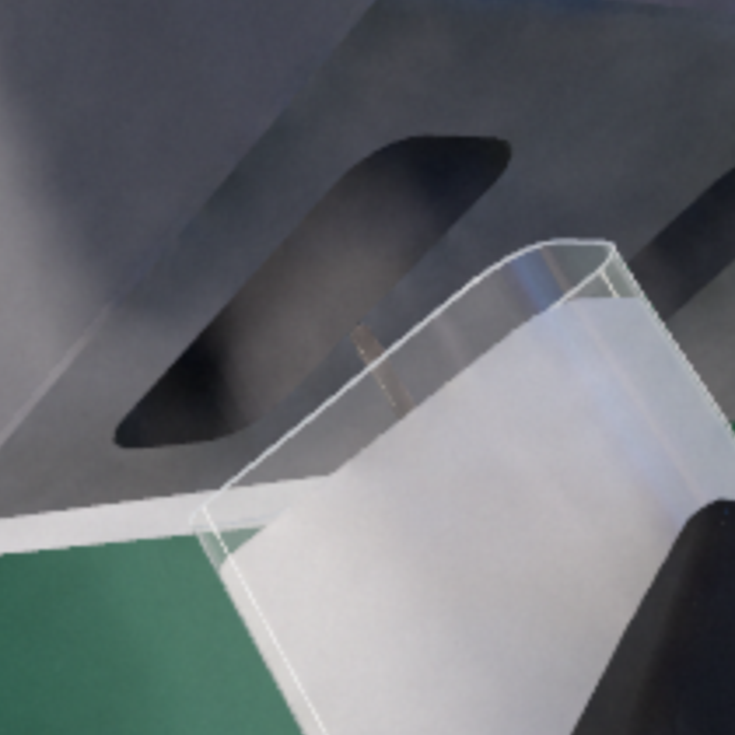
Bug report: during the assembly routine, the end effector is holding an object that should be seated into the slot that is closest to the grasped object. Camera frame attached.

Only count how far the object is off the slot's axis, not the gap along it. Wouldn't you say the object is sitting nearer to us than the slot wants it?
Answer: Yes
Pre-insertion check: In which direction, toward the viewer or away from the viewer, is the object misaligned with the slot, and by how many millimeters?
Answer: Toward the viewer, 1.3 mm
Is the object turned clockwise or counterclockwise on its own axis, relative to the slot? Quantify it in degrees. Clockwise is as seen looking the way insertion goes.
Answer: clockwise, 7°
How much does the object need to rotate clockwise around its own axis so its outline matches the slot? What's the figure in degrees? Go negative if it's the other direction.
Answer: -7
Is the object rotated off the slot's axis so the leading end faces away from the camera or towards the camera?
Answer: towards
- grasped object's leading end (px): [357, 329]
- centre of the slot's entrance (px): [305, 303]
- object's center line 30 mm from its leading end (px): [542, 642]
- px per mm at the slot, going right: 11.8
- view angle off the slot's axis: 67°
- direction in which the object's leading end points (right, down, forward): [-0.45, -0.83, 0.34]
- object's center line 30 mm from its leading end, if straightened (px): [539, 639]
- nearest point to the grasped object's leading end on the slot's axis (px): [332, 349]
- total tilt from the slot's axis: 4°
